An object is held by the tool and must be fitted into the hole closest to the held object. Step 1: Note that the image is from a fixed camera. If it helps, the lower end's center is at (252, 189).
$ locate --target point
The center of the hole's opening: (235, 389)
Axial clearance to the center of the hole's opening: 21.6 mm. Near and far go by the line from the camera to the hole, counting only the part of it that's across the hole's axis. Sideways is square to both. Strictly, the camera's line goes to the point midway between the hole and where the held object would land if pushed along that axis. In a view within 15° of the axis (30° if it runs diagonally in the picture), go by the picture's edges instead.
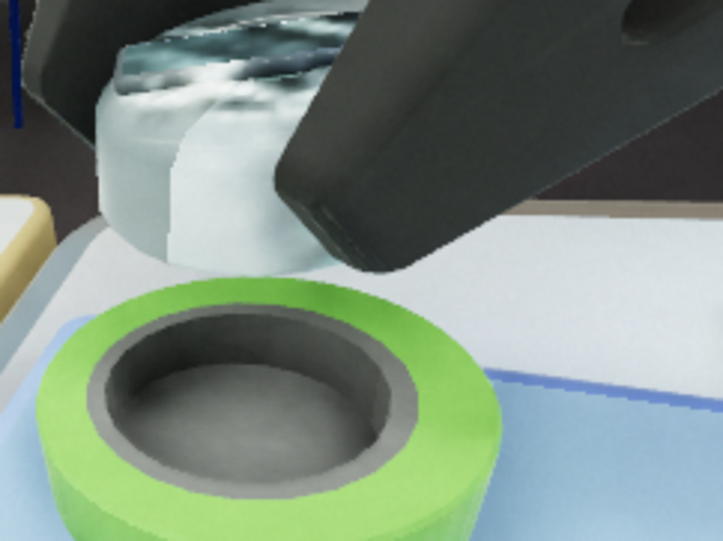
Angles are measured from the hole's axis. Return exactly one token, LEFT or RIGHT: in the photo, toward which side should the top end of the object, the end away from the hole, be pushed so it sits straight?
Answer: LEFT
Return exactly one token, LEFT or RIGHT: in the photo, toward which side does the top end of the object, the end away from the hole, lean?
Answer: RIGHT
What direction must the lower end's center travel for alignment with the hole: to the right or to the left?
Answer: left
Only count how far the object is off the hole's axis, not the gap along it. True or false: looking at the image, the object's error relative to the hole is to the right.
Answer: True
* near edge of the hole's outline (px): (232, 483)
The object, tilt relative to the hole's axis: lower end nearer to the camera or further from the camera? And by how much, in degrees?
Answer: 3° further
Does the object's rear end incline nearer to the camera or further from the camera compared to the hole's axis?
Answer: nearer
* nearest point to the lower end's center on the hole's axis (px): (237, 199)
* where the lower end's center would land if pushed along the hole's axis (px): (247, 380)
